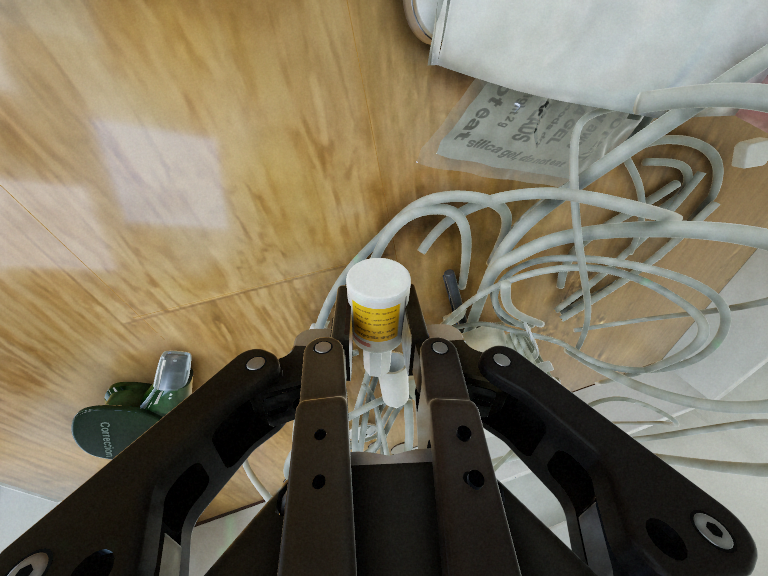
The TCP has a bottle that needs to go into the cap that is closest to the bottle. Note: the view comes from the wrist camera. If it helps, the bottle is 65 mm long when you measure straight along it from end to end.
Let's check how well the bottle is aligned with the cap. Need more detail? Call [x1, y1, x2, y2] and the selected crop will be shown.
[280, 280, 460, 460]
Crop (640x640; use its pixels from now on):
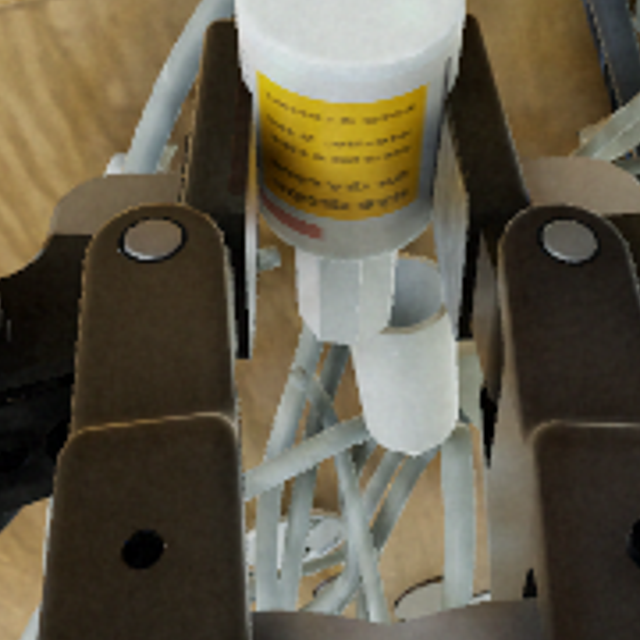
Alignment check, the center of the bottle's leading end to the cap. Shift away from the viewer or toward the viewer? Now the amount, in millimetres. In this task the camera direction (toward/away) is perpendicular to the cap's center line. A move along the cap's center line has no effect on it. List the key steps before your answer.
Leading end at [346, 302], cap at [397, 292]
Gap along the axis ≈ 7.9 mm
Pushed straight in, it lands at [351, 339]
Its miss has a component of 40.8 px toward the viewer
Scale that way ≈ 4.42 px/mm
Offset = 40.8 / 4.42 = 9.2 mm
Answer: 9.2 mm away
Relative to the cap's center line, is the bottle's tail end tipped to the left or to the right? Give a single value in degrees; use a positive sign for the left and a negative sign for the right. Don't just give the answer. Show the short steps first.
Leading end at [346, 302]
50 mm back along its center line: [349, 78]
If it were straight, that would be at [303, 17]
The difference has a component of 38.8 px to the right
At about 7.94 px/mm, that's 38.8 / 7.94 = 4.9 mm
Its tail end leans asin(4.9 / 50) = 6° that way, so its leading end points to the left
Answer: -6
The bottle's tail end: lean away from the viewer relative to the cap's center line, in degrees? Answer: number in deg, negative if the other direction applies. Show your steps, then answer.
If it were straight, the bottle would be seen about 47° from end-on
It's seen about 31° from end-on
Its tail end leans 47 - 31 = 16° toward the viewer, so its leading end points away from the viewer
Answer: -16
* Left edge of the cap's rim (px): [348, 299]
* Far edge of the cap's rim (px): [391, 259]
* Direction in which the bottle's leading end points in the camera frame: [-0.02, 0.73, 0.68]
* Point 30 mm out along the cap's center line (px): [380, 144]
